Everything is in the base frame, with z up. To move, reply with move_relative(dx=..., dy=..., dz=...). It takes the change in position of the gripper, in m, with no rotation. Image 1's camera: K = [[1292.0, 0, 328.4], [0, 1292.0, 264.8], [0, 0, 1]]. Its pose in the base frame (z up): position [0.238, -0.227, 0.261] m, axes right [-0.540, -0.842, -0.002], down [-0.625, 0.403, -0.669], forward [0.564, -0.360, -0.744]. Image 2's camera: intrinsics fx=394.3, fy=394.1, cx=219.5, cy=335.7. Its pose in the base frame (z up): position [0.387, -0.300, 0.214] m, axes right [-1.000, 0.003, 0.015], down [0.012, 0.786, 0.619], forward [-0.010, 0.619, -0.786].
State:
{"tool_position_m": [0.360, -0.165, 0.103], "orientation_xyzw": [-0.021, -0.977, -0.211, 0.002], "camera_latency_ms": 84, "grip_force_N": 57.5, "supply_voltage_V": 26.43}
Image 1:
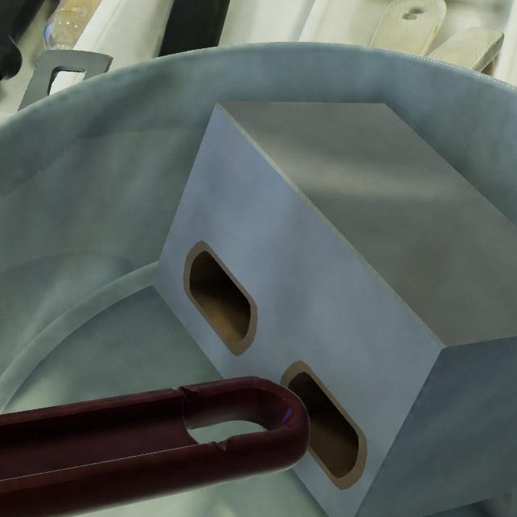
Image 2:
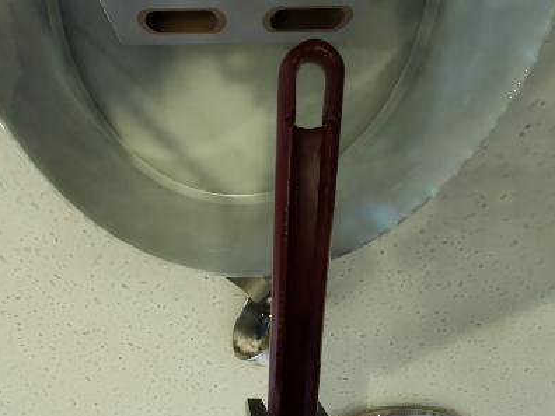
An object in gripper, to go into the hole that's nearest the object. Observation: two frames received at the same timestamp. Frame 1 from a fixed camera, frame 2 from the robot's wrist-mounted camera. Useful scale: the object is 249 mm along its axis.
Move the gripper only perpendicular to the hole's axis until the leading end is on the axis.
move_relative(dx=0.001, dy=0.002, dz=-0.004)
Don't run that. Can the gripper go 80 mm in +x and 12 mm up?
move_relative(dx=0.080, dy=0.000, dz=0.012)
